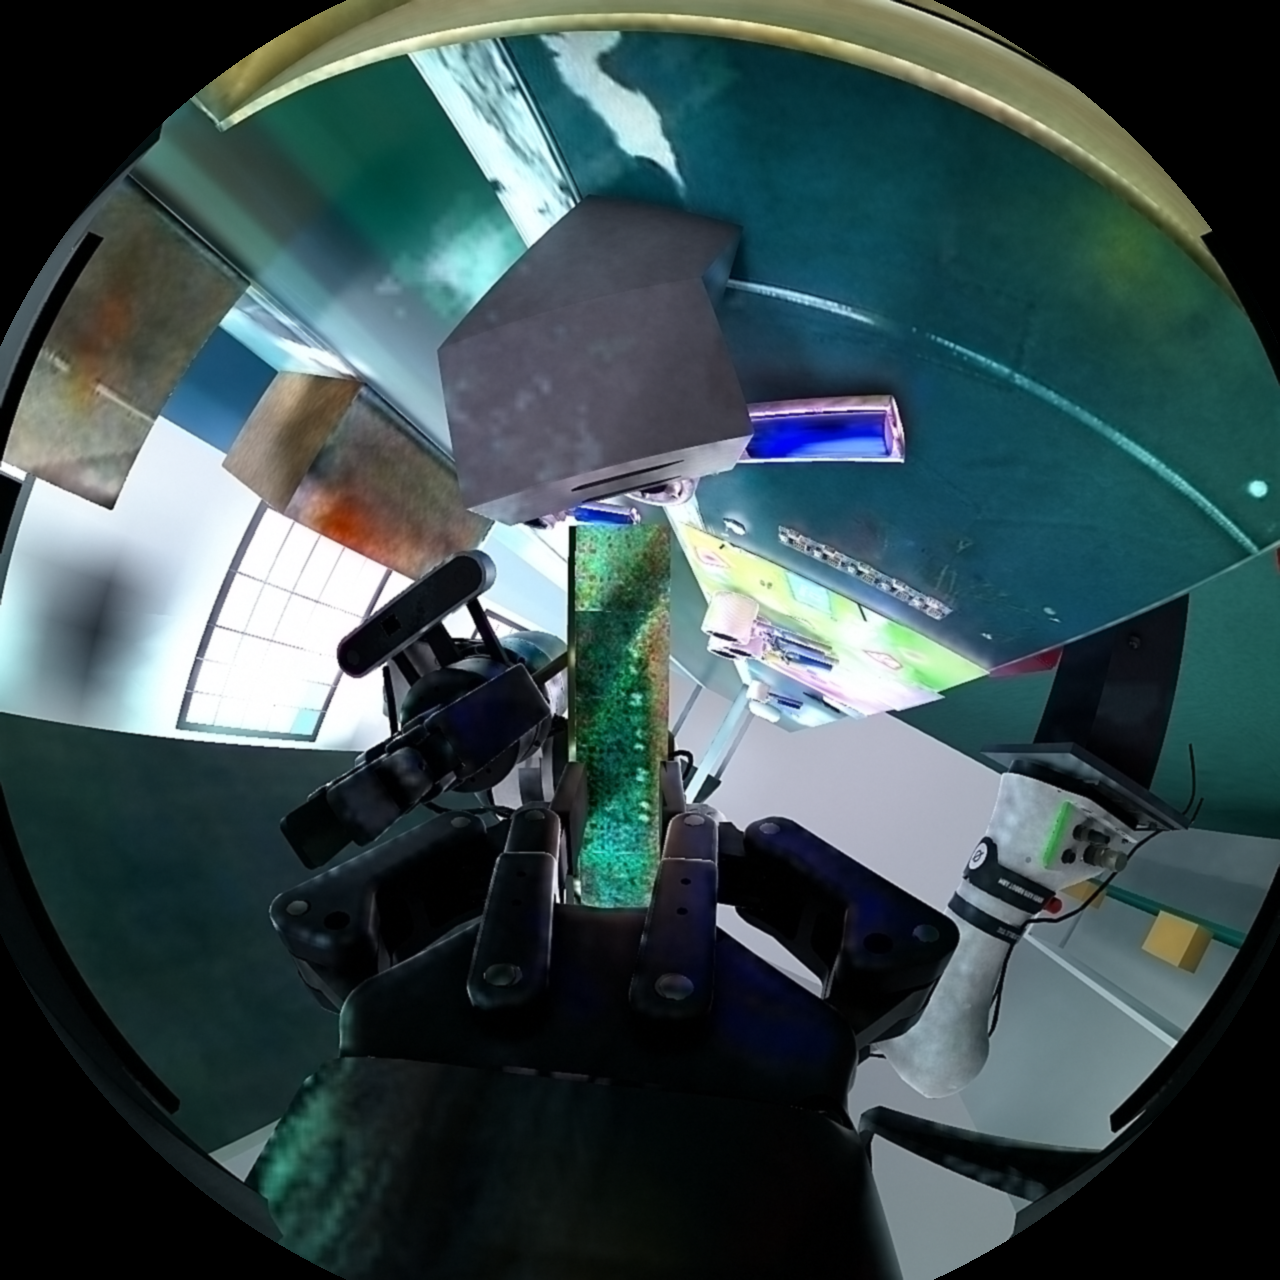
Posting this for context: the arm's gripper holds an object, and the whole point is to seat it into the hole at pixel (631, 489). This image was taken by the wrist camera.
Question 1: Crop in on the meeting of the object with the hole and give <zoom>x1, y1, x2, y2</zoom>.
<zoom>290, 420, 860, 990</zoom>
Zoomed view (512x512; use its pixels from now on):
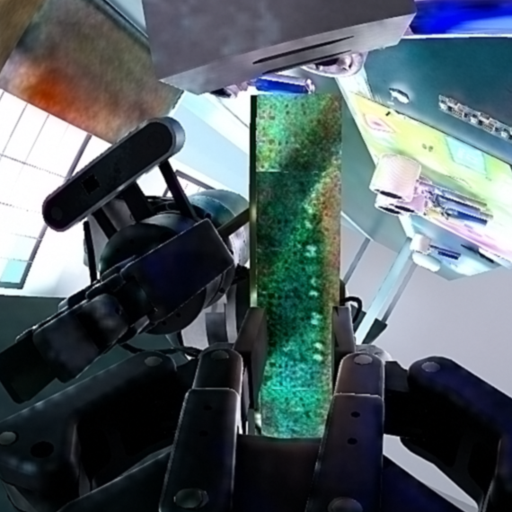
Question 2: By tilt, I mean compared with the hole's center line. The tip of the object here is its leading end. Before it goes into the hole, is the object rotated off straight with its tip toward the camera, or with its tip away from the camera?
It's rotated with its tip away from the camera.
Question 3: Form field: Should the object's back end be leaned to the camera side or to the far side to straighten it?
The back end should be leaned 2.5° to the far side.
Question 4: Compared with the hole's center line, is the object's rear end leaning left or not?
yes
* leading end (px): (295, 94)
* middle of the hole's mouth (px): (306, 62)
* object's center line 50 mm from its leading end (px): (294, 230)
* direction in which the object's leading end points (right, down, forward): [0.01, -1.00, -0.05]
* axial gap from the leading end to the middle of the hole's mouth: 11 mm
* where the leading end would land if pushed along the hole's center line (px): (288, 65)
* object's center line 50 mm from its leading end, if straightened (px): (328, 226)
